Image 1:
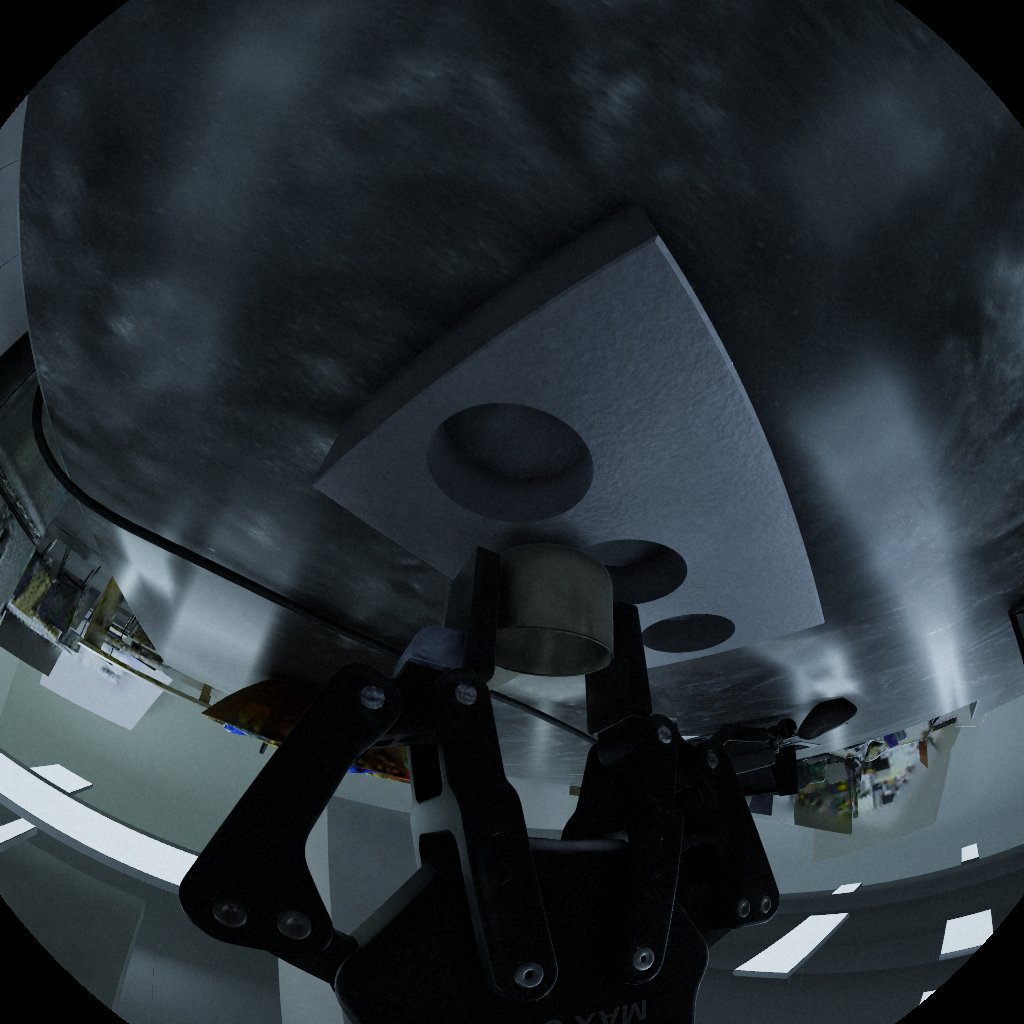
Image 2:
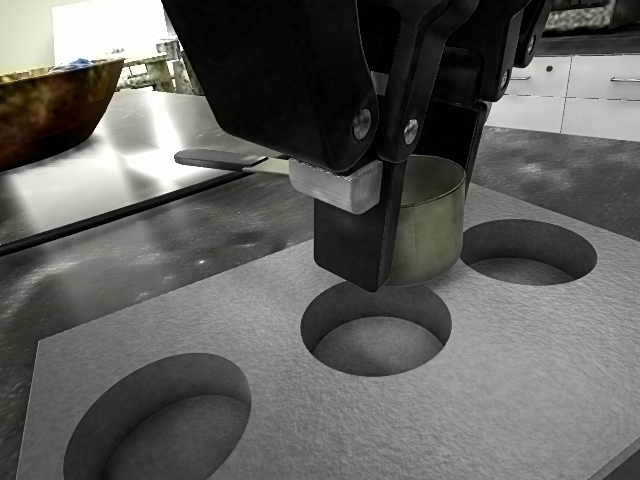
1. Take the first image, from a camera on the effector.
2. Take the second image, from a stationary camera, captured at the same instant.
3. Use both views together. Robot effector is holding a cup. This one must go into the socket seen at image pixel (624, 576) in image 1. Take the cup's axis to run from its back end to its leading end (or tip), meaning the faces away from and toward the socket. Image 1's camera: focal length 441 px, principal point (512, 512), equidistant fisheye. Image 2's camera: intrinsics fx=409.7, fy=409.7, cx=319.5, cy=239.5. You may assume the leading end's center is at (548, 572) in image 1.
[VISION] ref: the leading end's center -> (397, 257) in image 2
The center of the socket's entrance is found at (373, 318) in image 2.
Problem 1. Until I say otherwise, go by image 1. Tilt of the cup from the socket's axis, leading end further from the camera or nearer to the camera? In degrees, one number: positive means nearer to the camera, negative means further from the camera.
+1
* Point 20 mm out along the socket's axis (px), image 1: (625, 631)
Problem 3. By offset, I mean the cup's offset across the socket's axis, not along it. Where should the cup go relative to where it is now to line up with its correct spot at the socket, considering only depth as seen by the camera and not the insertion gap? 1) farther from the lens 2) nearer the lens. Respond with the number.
1
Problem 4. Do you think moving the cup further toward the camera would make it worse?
Yes
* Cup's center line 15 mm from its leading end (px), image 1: (544, 616)
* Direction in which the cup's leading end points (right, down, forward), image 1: [0.12, -0.79, 0.60]
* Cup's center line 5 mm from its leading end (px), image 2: (396, 244)
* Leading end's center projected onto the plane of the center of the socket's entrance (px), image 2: (397, 268)
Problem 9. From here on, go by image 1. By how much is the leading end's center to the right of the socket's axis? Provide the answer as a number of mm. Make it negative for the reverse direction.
-25
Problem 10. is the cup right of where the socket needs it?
no
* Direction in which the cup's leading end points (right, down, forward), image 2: [0.15, 0.87, 0.48]
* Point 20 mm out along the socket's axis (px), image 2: (368, 258)
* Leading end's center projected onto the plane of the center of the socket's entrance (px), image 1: (549, 561)
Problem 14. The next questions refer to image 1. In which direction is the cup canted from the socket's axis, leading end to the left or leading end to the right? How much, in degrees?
0°
